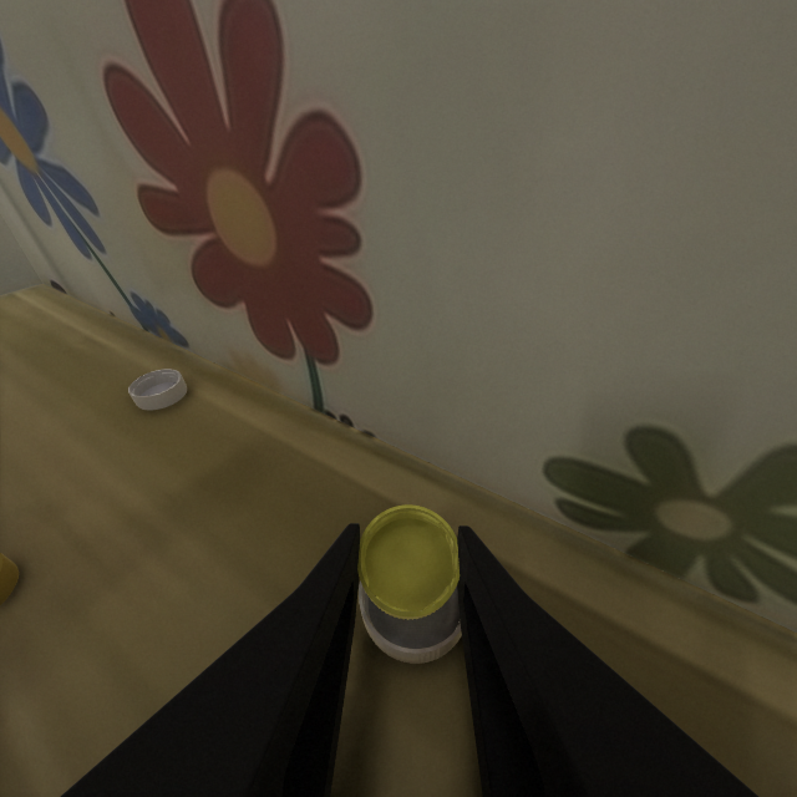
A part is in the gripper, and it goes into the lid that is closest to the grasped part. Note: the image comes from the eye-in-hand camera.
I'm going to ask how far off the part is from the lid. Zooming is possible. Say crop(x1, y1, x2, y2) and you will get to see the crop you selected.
crop(280, 470, 580, 770)
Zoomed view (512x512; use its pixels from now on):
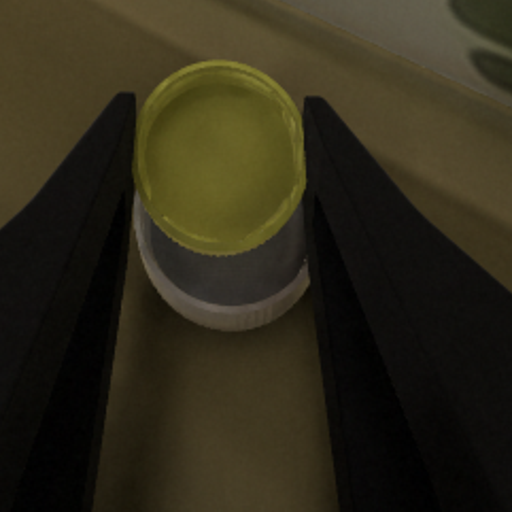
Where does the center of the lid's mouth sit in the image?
[229, 201]
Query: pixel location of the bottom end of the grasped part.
[218, 161]
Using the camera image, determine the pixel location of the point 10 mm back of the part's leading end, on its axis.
[219, 148]
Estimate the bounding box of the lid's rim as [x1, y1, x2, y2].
[139, 118, 320, 306]
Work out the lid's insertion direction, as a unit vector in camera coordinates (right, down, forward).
[0.03, 0.78, 0.63]
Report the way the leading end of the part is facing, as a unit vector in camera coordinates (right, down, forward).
[0.00, 0.58, 0.82]
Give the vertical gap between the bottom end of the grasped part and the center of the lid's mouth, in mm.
23.7 mm
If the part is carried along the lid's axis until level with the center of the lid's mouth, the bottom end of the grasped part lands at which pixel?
[220, 219]
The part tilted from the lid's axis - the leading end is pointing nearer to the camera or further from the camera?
Further
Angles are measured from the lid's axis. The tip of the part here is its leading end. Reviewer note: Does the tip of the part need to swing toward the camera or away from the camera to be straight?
The tip needs to swing 16° toward the camera.
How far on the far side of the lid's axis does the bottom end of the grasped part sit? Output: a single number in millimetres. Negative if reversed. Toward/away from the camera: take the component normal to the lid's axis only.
-3.4
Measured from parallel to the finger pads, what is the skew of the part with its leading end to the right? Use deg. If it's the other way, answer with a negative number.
0
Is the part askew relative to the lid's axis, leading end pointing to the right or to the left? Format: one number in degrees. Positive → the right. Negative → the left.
-2
